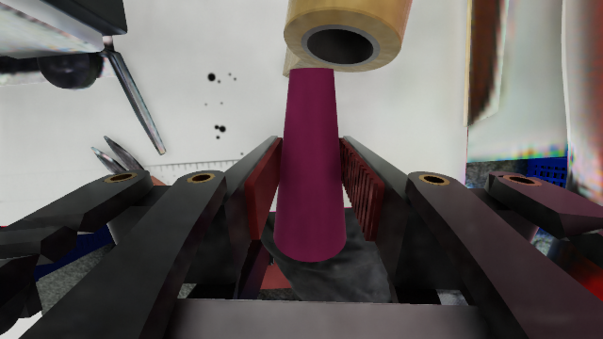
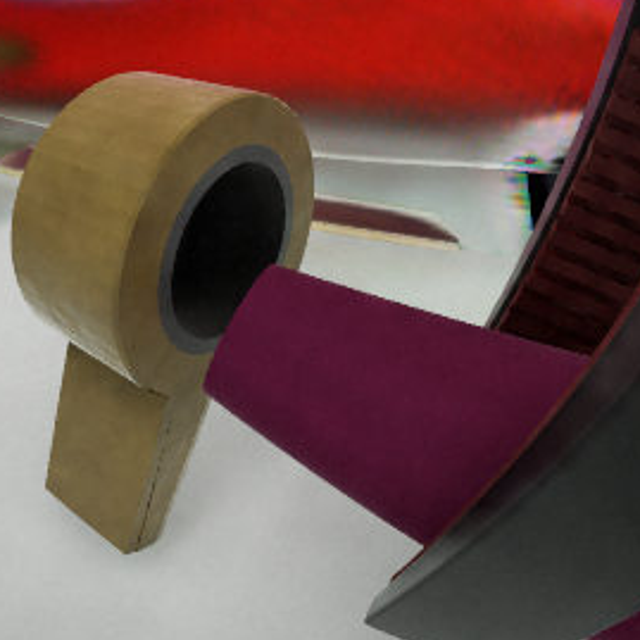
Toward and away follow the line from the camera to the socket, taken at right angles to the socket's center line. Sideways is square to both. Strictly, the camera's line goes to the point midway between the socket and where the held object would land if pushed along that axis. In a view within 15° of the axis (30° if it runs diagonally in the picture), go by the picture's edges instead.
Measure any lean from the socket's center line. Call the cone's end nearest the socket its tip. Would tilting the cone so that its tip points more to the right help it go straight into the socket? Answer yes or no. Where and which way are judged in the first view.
yes
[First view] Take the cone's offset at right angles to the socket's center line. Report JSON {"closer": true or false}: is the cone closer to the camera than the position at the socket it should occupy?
{"closer": false}
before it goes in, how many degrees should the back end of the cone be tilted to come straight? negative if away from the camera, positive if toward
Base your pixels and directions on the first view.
+16°
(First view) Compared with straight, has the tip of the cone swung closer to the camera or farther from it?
closer
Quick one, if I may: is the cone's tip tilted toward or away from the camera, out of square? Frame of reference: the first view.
Toward
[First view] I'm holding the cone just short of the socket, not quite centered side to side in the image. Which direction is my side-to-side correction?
Rightward.
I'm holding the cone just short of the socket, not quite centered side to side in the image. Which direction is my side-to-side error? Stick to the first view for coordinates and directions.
Leftward.
